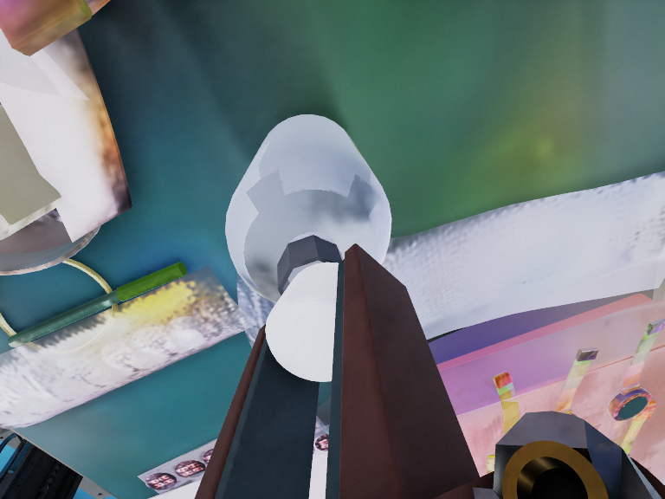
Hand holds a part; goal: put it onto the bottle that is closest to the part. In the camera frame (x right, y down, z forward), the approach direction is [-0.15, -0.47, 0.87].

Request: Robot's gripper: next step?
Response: Swing the part's back end 16° to the right and 7° away from the viewer, pivoting on its leading end. Shift the part 3.9 mm to the left and 2.0 mm toward the viewer. Then slide it straight on.
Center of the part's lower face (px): [332, 303]
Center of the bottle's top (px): [315, 288]
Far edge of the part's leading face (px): [338, 341]
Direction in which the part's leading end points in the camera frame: [0.14, -0.40, 0.91]
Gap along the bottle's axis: 7.0 mm
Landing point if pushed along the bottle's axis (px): [328, 290]
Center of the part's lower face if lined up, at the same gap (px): [318, 301]
